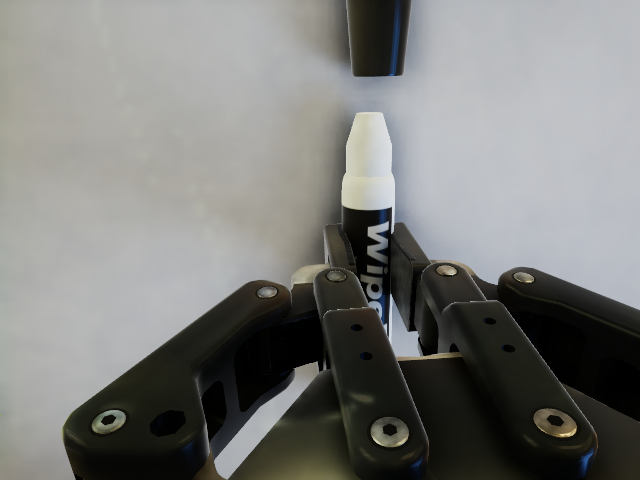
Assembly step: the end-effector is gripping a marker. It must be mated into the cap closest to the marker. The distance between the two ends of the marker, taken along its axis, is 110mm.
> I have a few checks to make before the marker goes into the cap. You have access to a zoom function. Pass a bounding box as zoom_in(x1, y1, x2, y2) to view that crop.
zoom_in(290, 40, 500, 250)
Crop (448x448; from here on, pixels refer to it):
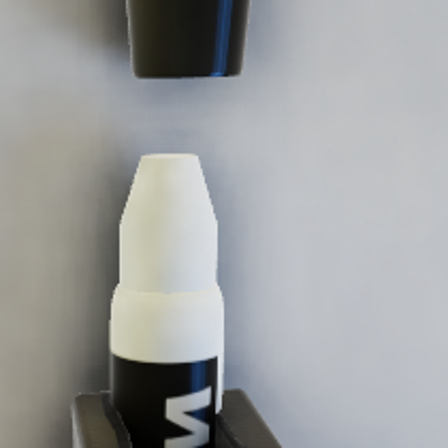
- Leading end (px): (169, 156)
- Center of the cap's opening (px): (187, 73)
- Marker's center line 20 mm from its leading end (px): (167, 292)
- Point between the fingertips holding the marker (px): (157, 444)
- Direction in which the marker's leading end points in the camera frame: [-0.02, -0.95, -0.32]
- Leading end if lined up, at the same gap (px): (185, 156)
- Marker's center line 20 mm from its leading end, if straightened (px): (167, 292)
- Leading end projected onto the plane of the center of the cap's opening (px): (170, 74)

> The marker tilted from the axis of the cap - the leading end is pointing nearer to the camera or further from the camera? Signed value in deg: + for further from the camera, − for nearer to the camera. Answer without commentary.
2
